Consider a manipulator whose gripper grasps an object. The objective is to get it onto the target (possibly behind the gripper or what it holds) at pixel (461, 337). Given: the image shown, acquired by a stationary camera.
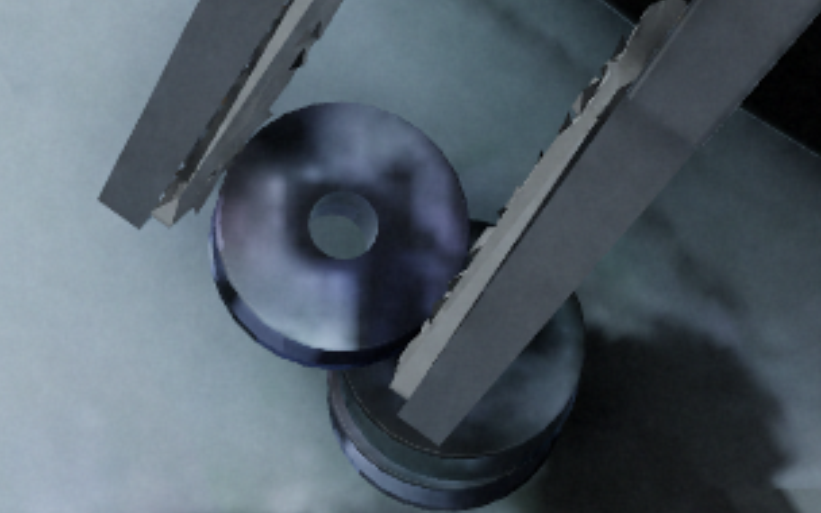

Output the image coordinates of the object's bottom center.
(332, 248)

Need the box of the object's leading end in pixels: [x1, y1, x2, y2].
[208, 127, 456, 369]

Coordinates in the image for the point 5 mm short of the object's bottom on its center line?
(338, 235)

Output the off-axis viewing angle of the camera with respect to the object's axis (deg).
13.9°

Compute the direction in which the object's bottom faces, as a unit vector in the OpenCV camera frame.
[-0.13, 0.17, 0.98]

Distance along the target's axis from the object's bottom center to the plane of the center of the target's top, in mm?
2.3 mm

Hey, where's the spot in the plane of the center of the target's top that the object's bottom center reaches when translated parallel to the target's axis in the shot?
(333, 255)

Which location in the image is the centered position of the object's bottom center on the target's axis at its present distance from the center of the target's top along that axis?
(462, 330)

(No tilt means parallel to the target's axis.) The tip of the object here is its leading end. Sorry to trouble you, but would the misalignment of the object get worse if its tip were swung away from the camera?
Yes

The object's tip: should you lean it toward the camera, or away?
toward

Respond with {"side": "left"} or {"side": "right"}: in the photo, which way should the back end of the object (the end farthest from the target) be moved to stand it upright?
{"side": "left"}

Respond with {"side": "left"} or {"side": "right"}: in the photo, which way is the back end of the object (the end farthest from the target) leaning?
{"side": "right"}

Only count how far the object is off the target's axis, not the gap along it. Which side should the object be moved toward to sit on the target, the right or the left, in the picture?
right

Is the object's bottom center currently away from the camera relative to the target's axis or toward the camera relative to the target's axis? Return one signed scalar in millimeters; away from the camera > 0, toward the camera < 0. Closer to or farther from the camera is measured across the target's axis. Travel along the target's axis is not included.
7.0
